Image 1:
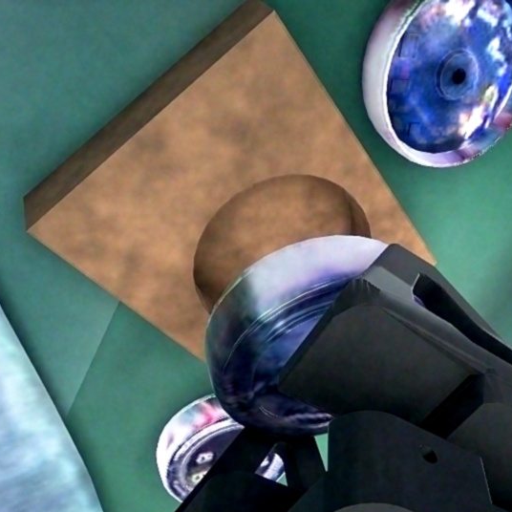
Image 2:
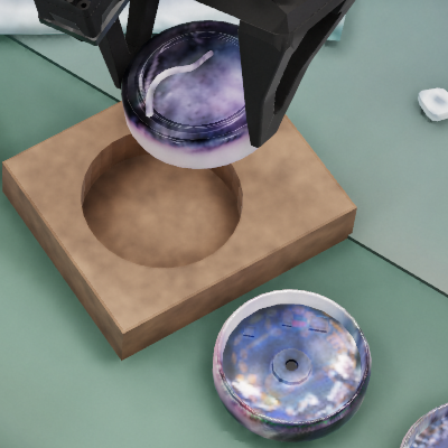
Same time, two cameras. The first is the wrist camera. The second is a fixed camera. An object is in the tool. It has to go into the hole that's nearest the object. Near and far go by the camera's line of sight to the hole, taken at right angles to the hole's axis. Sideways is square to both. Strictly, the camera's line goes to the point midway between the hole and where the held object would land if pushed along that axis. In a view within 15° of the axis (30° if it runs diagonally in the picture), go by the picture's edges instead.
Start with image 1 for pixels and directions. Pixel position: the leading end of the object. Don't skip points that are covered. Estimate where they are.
[318, 324]
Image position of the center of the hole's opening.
[287, 263]
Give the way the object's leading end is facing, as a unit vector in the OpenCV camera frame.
[-0.32, -0.74, 0.59]
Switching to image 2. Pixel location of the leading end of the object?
[205, 106]
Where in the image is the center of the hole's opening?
[162, 197]
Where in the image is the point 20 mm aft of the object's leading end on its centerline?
[199, 75]
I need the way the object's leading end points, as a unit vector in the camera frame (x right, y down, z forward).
[0.13, 0.55, 0.82]
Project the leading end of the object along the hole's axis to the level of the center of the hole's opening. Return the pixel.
[198, 180]
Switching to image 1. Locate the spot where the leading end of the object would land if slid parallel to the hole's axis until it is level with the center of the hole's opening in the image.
[259, 231]
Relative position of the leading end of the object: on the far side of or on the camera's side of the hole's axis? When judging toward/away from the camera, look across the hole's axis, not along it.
Camera's side
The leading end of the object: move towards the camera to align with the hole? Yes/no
No
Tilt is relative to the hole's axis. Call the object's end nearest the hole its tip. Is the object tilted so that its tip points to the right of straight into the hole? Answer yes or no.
yes
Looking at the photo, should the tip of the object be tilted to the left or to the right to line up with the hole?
To the left.
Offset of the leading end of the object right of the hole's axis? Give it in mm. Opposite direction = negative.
-2
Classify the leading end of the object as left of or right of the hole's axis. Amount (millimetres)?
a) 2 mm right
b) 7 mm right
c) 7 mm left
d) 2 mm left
d
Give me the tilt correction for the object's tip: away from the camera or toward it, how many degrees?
Away from the camera, 6°
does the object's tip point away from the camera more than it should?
no
